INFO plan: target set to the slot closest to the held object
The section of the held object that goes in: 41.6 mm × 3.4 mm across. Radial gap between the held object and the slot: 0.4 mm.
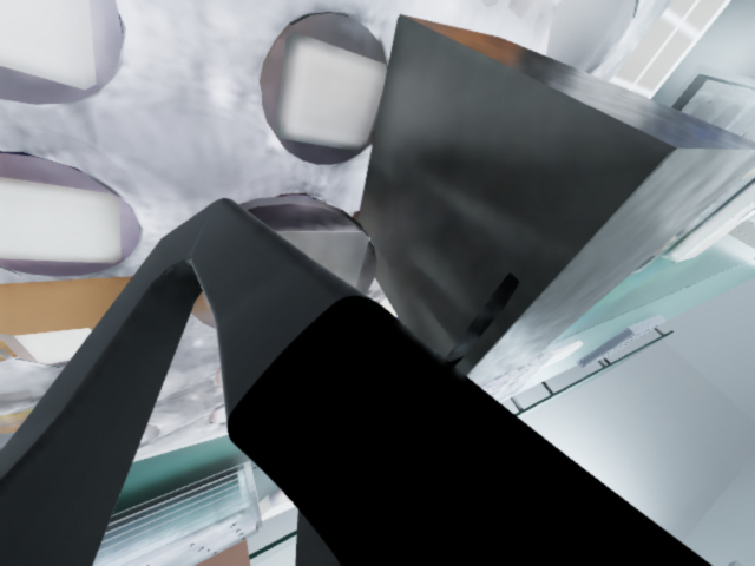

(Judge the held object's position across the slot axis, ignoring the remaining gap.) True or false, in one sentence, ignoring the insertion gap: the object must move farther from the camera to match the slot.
False, it must not move farther from the camera.
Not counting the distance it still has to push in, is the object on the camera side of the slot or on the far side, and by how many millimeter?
On the far side, 2.7 mm.
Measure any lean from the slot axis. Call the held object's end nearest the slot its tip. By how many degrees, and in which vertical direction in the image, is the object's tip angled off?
4° down
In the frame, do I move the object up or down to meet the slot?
down
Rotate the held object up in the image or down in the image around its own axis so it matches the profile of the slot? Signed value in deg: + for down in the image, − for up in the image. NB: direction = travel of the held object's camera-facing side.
0
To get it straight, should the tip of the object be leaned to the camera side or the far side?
Lean it 3° to the far side.
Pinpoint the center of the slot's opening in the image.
x=473, y=332
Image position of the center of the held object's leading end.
x=373, y=272
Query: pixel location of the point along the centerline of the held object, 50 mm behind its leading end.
x=125, y=302
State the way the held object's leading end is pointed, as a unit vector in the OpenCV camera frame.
[0.92, -0.12, 0.38]
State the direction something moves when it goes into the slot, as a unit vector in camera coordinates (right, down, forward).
[0.89, -0.18, 0.43]
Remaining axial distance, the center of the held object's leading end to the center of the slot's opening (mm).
22.6 mm
